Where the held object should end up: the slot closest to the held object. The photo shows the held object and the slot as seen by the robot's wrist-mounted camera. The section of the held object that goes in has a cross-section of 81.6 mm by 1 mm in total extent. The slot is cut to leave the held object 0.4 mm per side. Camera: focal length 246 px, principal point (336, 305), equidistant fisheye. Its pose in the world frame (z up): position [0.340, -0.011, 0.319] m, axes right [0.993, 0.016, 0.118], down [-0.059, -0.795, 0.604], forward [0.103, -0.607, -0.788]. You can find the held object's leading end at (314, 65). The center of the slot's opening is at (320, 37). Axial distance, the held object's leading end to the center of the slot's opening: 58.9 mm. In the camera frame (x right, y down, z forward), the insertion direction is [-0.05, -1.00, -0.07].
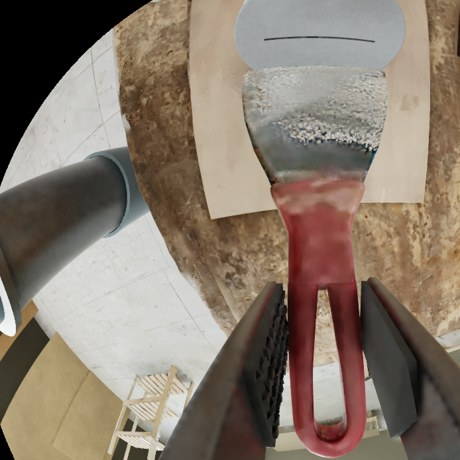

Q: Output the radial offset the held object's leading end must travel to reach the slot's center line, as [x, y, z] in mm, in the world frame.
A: [5.1, -7.5, -11.4]
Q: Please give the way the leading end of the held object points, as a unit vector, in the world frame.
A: [0.01, 0.79, -0.61]
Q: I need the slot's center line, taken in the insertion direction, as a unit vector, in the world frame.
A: [0.00, 0.84, -0.55]
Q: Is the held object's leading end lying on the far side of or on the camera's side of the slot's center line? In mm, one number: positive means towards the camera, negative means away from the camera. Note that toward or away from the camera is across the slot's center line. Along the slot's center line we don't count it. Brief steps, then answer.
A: Leading end at (314, 65), slot at (320, 37)
Gap along the axis ≈ 58.9 mm
Pushed straight in, it lands at (314, 23)
Its miss has a component of 13.7 px towards the camera
Scale that way ≈ 0.98 px/mm
Offset = 13.7 / 0.98 = 14.0 mm
So: 14.0
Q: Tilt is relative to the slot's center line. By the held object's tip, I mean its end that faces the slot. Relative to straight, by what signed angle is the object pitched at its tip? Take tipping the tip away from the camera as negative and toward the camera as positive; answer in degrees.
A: -4°
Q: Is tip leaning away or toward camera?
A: away
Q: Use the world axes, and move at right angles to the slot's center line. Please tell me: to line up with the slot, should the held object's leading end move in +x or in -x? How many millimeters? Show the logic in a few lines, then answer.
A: Move right ≈ 4.1 mm, along [1.00, 0.04, 0.06]
Move away from the camera ≈ 14.0 mm, along [0.07, -0.55, -0.83]
x: 4.1 × 1.0 + 14.0 × 0.07 = 5.1 mm
So: +x, 5.1 mm
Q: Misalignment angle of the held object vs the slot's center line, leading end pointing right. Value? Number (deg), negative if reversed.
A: 0
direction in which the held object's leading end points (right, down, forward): [-0.05, -1.00, 0.00]
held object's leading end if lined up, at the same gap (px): (322, 81)
